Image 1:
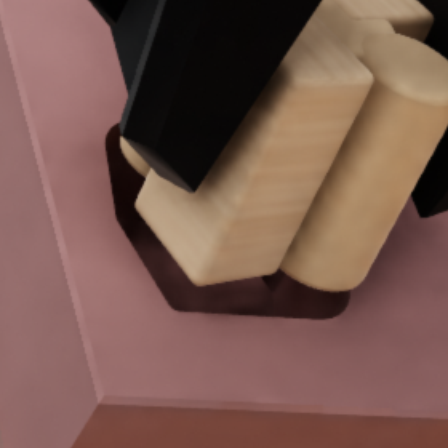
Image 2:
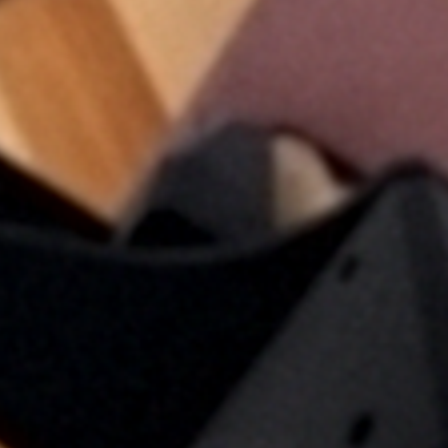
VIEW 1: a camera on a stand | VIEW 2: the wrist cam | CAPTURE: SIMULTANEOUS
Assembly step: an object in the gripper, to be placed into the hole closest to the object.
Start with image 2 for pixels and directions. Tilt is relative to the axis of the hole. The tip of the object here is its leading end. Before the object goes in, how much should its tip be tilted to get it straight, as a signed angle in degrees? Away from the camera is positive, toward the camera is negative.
-6°
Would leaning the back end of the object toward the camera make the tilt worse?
Yes
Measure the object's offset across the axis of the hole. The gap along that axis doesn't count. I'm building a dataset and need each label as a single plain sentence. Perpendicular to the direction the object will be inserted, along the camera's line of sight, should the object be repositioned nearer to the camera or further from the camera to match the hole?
It should be repositioned nearer to the camera.
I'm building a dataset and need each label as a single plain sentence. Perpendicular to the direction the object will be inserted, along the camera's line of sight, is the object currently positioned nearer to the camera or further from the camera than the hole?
It is positioned further from the camera.
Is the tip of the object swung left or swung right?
It's swung left.
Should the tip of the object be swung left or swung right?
It should be swung right.
